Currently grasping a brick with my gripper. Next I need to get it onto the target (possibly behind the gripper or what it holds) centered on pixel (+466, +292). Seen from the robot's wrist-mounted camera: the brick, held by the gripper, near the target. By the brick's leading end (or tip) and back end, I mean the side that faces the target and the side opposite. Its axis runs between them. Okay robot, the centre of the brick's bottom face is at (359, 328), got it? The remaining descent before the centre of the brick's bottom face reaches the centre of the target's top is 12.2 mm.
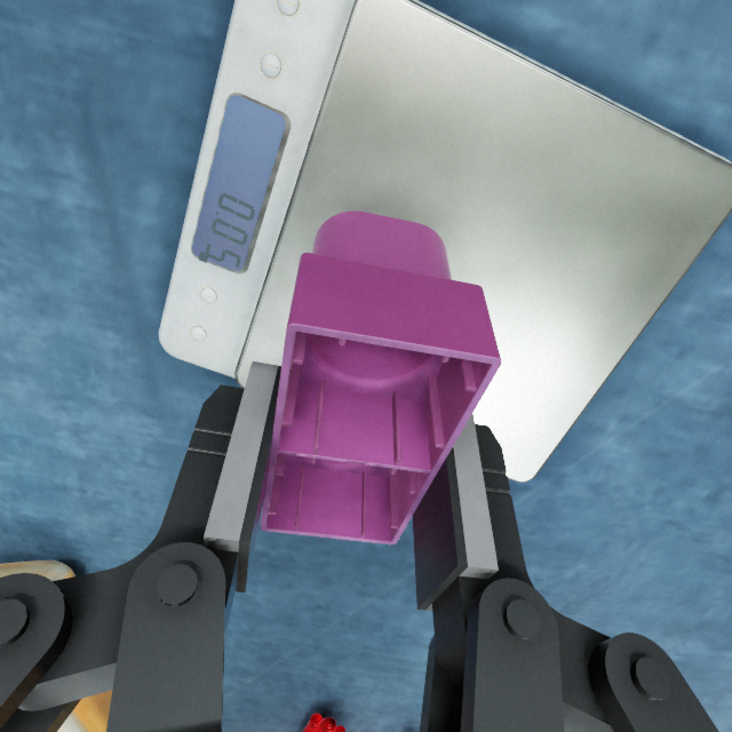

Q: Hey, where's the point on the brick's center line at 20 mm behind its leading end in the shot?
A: (357, 390)
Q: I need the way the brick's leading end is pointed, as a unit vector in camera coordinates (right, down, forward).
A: [0.01, -0.71, 0.70]
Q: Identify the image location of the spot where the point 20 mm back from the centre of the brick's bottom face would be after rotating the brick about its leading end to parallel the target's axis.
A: (358, 367)
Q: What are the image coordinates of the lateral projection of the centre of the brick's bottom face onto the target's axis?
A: (475, 310)
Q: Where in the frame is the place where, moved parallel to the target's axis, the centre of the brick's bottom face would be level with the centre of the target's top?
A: (360, 309)
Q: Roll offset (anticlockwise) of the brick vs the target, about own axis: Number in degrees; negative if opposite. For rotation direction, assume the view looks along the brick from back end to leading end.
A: 10
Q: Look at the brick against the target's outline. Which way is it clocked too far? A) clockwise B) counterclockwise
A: B
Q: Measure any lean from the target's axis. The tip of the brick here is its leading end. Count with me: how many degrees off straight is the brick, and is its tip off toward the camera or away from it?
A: 17 degrees, toward the camera.
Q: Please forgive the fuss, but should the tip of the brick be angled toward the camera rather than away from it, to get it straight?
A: No
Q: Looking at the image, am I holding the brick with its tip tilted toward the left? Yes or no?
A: No
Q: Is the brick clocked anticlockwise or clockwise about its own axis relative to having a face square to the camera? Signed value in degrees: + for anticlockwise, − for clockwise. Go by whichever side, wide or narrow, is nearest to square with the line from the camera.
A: -10
